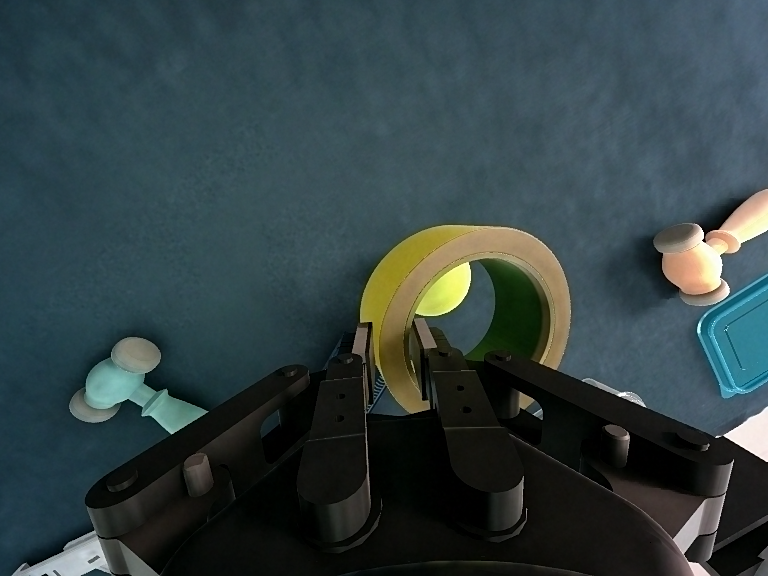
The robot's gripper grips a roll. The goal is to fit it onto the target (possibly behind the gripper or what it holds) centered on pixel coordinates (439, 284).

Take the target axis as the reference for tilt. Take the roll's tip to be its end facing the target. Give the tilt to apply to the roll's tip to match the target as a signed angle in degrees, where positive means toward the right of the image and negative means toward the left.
+10°
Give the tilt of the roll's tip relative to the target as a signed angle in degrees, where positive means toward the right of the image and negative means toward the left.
-10°
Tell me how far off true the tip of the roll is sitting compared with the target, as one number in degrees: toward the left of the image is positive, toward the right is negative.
10°
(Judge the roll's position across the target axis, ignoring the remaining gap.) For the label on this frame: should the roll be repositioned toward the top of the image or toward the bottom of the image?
Top
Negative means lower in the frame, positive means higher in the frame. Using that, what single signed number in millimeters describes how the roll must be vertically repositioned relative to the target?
+8.9 mm
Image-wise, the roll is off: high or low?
Low
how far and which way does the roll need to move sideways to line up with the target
5.8 mm right
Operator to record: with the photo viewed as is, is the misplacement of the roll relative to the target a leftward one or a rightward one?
Leftward
